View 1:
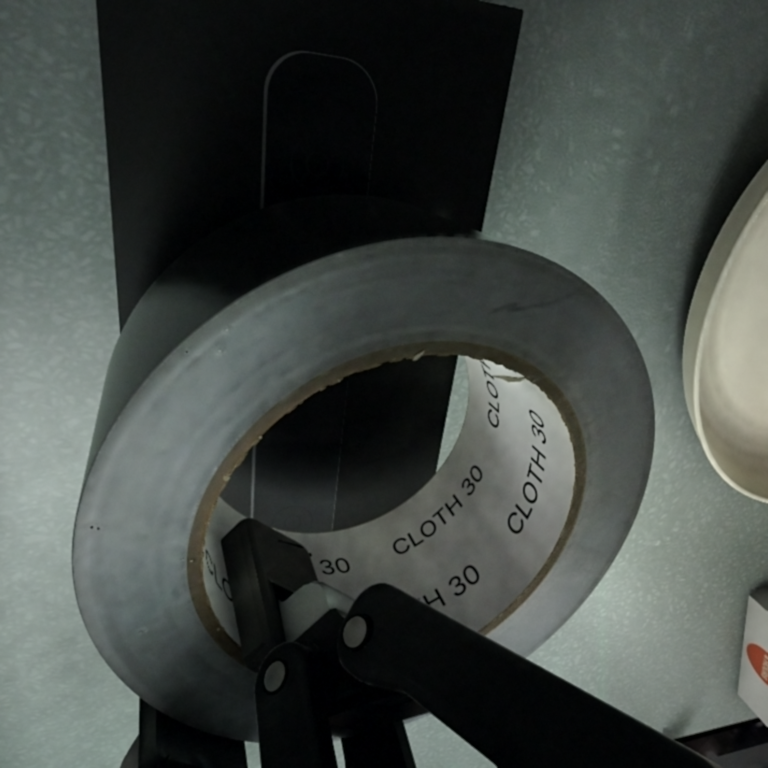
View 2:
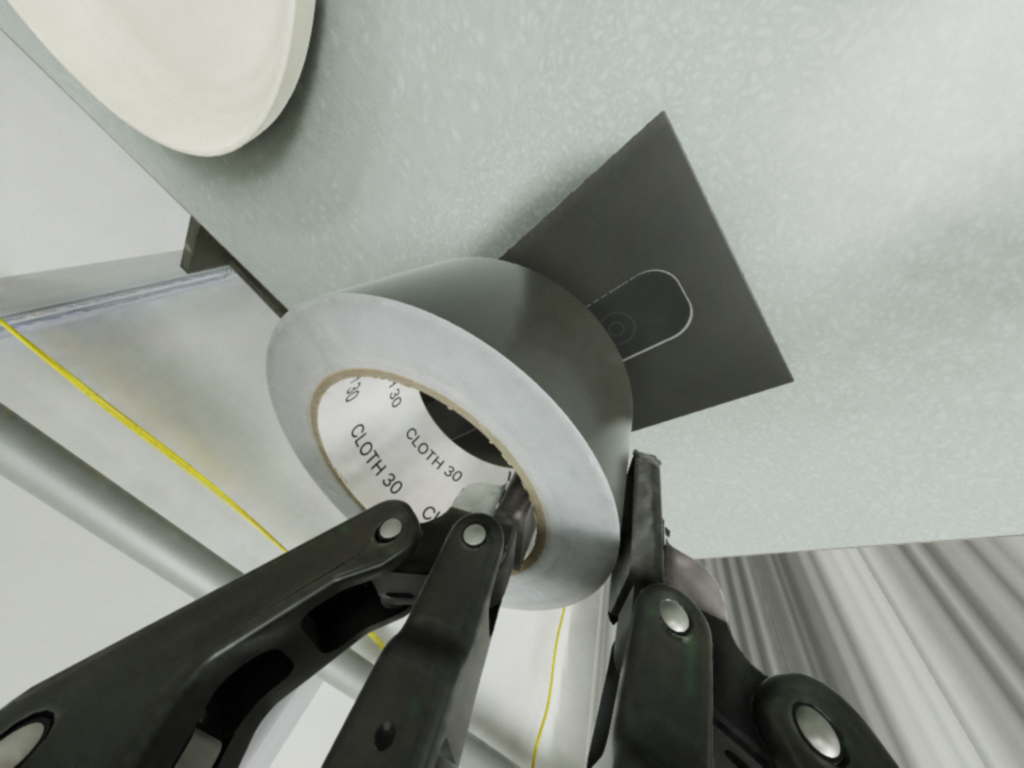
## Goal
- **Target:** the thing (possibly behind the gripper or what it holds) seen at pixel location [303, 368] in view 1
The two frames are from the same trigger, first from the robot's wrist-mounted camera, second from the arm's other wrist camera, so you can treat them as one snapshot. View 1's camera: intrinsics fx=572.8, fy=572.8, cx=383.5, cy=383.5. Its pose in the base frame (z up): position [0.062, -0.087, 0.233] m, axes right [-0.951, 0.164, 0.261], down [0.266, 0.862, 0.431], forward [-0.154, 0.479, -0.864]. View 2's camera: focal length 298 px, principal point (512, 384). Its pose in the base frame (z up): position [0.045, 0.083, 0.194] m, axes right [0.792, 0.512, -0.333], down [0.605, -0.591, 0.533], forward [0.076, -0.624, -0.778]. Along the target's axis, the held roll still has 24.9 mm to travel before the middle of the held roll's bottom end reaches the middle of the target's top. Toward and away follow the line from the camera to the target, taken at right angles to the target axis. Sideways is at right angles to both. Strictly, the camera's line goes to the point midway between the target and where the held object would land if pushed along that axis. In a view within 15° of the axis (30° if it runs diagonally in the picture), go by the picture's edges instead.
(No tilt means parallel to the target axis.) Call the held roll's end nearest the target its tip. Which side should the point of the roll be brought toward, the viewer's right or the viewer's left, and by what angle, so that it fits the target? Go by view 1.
The viewer's right, 4°
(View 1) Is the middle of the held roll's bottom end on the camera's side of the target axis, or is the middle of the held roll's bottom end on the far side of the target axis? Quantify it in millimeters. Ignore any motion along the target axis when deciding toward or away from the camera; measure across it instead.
6 mm to the far side
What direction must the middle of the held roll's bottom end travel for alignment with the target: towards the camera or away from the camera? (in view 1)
towards
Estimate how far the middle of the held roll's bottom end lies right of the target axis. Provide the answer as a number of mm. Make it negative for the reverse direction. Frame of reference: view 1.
5
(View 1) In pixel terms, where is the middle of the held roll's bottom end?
(340, 417)
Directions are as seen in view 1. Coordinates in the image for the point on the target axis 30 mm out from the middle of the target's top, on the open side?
(319, 415)
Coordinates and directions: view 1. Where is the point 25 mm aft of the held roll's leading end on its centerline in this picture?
(368, 468)
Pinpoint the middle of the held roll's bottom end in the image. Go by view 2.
(489, 400)
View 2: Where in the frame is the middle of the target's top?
(512, 384)
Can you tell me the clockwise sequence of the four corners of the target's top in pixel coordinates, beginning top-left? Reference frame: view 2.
(356, 386), (664, 105), (798, 382), (456, 487)
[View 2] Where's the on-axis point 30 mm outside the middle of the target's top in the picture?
(489, 421)
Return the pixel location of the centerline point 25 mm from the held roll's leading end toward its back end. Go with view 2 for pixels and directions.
(459, 436)
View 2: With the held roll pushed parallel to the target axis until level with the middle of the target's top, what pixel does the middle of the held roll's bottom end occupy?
(509, 371)
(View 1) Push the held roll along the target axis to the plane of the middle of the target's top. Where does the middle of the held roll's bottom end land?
(324, 378)
